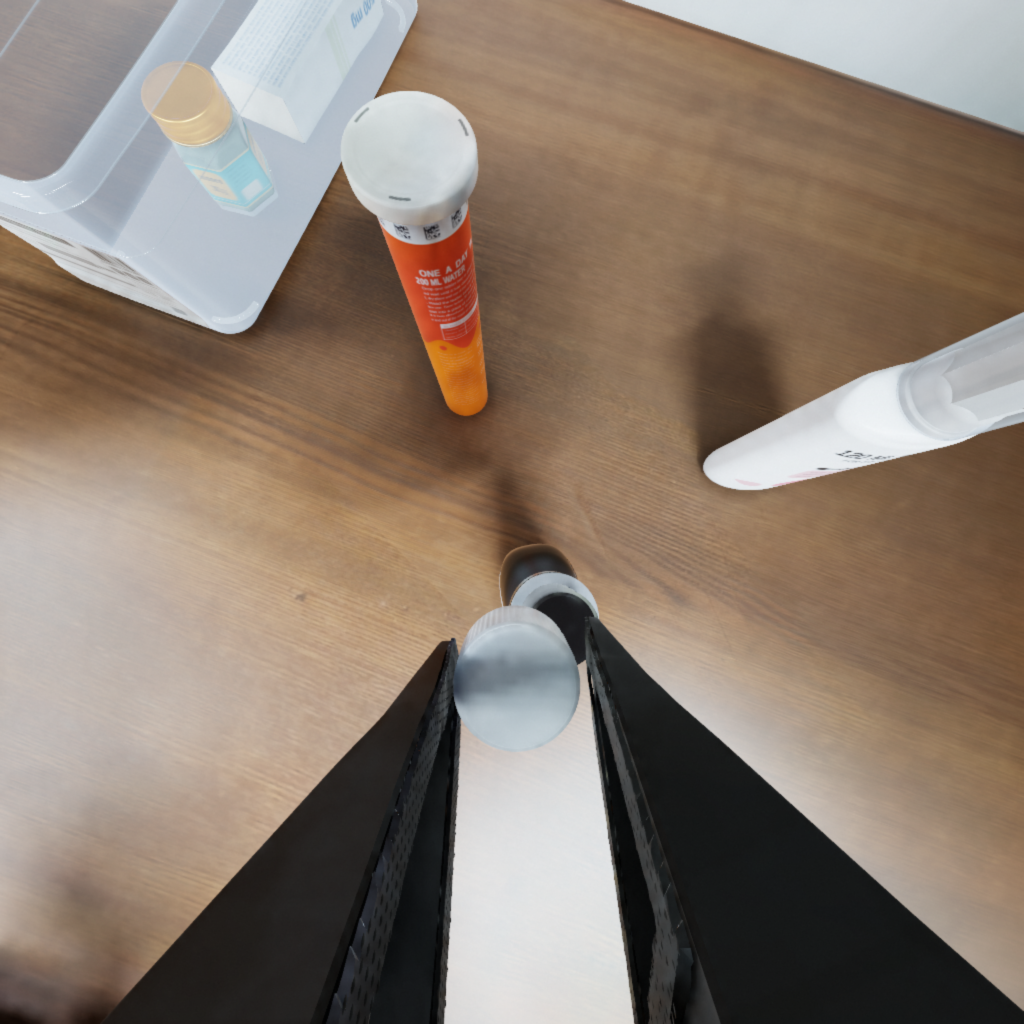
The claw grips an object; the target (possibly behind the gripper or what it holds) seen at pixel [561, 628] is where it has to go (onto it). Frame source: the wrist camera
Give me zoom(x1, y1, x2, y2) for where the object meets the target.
zoom(350, 520, 660, 830)
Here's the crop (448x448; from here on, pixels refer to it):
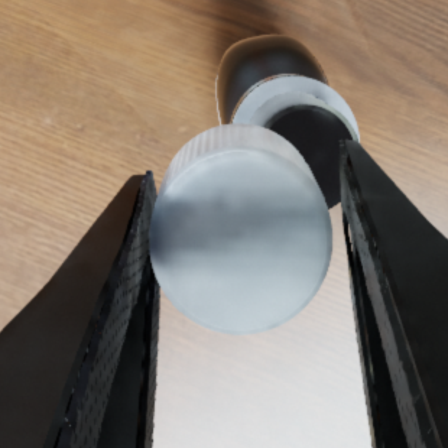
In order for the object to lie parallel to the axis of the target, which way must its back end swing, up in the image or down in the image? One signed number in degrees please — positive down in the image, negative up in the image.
-5
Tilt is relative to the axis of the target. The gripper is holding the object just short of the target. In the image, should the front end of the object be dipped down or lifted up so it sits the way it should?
down
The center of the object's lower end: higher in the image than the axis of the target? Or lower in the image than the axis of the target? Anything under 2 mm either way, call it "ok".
lower
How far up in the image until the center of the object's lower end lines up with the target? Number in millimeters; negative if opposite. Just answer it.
7.8
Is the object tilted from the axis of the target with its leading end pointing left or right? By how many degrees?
0°
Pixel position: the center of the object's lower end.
(238,202)
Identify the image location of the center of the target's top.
(306,156)
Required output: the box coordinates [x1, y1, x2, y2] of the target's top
[250, 99, 361, 214]
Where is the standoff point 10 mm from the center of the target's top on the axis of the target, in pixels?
(315,168)
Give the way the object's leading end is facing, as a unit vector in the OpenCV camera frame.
[-0.02, 0.04, 1.00]
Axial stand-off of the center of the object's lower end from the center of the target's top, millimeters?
Hard to tell from nearly end-on: roughly 0 to 9 mm. A side view would settle it.
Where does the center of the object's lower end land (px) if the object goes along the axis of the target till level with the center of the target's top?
(237,197)
